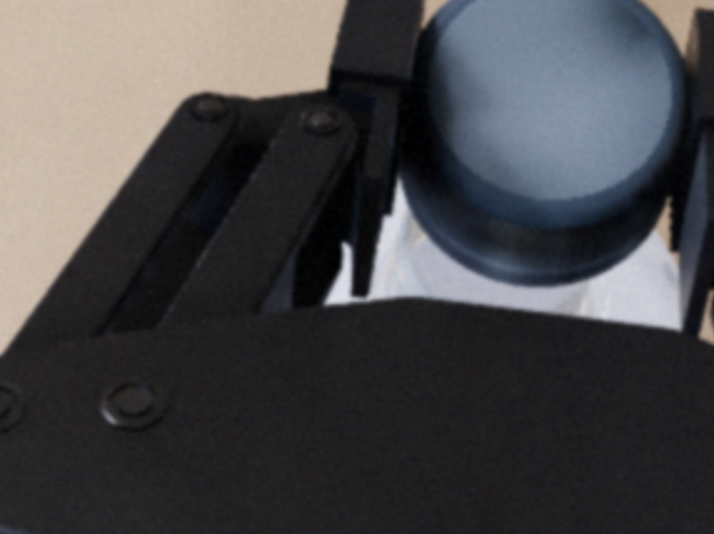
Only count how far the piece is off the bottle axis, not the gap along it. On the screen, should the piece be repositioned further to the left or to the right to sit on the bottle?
It should be repositioned further to the left.
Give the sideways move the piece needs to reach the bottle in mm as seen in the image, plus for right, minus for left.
-2.0 mm
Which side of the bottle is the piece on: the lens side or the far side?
the lens side
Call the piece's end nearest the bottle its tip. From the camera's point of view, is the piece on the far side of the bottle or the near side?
The near side
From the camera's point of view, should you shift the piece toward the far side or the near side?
The far side
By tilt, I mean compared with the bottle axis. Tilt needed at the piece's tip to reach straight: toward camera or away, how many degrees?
Toward, 1.8°
